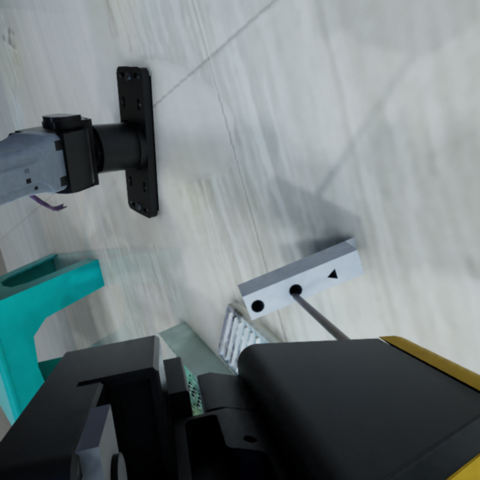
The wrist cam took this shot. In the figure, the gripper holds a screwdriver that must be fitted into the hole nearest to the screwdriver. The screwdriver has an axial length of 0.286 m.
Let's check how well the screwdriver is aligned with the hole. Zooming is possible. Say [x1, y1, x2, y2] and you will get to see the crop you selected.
[240, 260, 340, 360]
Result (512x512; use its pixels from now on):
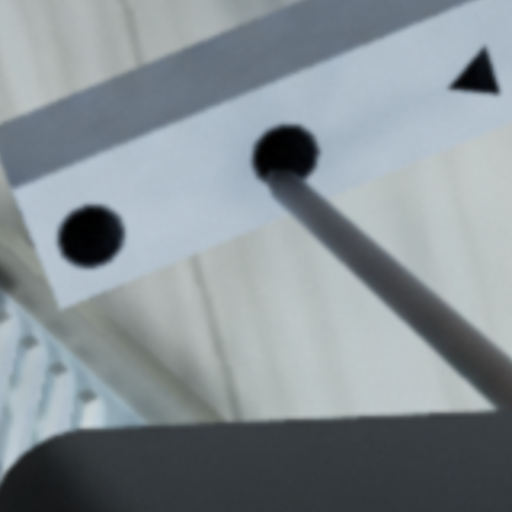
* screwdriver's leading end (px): (272, 174)
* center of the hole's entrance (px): (285, 156)
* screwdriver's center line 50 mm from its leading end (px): (362, 255)
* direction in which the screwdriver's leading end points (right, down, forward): [-0.10, -0.07, 0.99]
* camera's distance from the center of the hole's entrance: 32.0 cm
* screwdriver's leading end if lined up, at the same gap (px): (286, 157)
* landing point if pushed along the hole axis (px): (271, 173)
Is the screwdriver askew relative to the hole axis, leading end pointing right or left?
right
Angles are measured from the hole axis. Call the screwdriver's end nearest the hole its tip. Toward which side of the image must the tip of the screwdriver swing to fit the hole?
Left
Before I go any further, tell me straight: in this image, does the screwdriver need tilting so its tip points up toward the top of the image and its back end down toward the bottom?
Yes
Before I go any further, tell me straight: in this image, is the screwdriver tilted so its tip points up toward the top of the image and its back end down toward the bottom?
No
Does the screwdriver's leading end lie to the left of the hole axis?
yes
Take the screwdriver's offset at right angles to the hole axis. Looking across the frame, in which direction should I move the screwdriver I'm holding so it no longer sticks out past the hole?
To the right.
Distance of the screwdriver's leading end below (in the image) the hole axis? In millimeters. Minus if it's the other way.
2.7
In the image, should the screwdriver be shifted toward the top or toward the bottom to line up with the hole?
Toward the top
